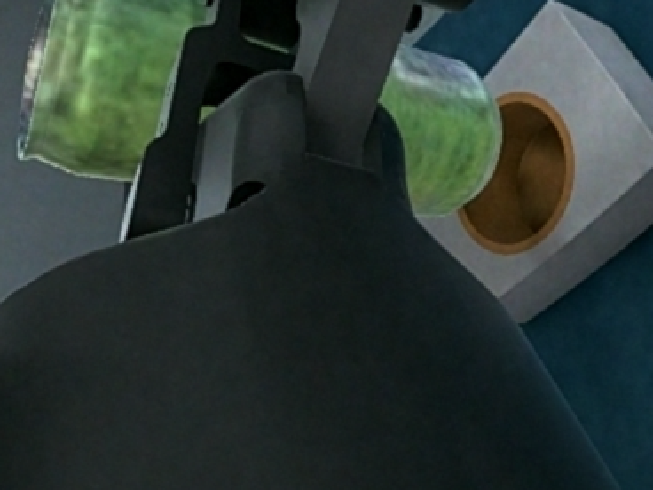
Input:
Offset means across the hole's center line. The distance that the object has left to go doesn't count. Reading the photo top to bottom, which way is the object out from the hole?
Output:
Toward the top

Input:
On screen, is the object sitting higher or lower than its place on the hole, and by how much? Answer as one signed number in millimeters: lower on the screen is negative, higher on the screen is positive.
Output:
+8.6 mm

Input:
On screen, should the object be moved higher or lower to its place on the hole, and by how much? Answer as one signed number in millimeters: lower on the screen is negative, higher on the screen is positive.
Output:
-8.6 mm
